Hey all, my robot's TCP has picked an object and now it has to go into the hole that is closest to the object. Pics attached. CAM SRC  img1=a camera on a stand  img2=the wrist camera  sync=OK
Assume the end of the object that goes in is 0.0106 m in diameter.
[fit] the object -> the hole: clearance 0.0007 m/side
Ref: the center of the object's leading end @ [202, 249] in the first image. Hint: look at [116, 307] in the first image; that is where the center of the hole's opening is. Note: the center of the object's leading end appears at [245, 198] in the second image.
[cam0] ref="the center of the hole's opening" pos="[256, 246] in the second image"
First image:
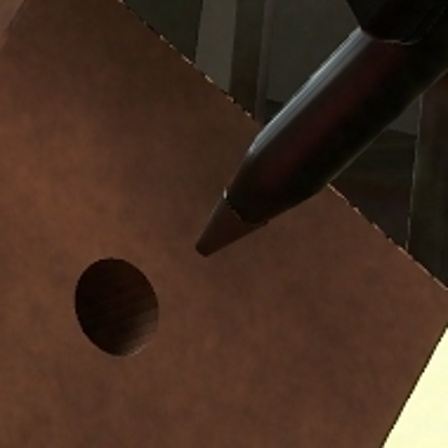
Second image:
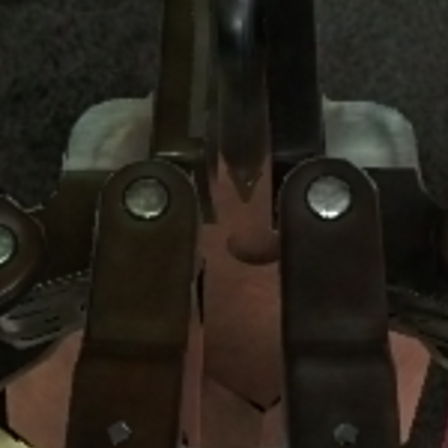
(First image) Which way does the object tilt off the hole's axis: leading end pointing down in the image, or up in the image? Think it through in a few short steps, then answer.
Leading end at [202, 249]
30 mm back along its center line: [343, 107]
If it were straight, that would be at [347, 192]
The difference has a component of 80.5 px up in the image
At about 8.73 px/mm, that's 80.5 / 8.73 = 9.2 mm
Its back end leans asin(9.2 / 30) = 18° that way, so its leading end points down in the image
Final answer: Down

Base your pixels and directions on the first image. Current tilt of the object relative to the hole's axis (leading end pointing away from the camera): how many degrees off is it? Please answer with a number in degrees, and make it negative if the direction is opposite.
-11

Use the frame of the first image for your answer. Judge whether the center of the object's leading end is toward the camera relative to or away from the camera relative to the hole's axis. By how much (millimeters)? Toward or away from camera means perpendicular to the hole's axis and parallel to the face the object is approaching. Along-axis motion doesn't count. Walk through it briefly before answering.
The first image: leading end at [202, 249], hole at [116, 307]
The second image: leading end at [245, 198], hole at [256, 246]
Let g be the gap along the axis, d the offset away from the first image's camera, and s the offset downward in the first image
s ≈ -2.7 mm
In the first image it looks 11.9 mm out along the axis: 0.58 g + 0.82 d = 11.9
In the second image it looks 8.8 mm out along the axis: 0.78 g - 0.23 d + 0.58 s = 8.8
Solving: g = 14.5 mm, d = 4.2 mm
Final answer: 4.2 mm away

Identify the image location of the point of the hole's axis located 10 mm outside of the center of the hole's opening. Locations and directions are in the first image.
[162, 289]

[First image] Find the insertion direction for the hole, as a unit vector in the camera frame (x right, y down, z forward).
[-0.57, 0.19, 0.80]

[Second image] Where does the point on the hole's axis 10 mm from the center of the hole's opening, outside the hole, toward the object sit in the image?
[261, 206]

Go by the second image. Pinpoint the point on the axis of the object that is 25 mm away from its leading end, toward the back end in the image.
[244, 118]

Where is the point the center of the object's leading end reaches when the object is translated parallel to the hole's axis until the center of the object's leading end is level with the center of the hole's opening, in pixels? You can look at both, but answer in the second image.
[239, 257]

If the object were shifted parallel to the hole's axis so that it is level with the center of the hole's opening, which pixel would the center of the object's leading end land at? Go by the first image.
[136, 275]
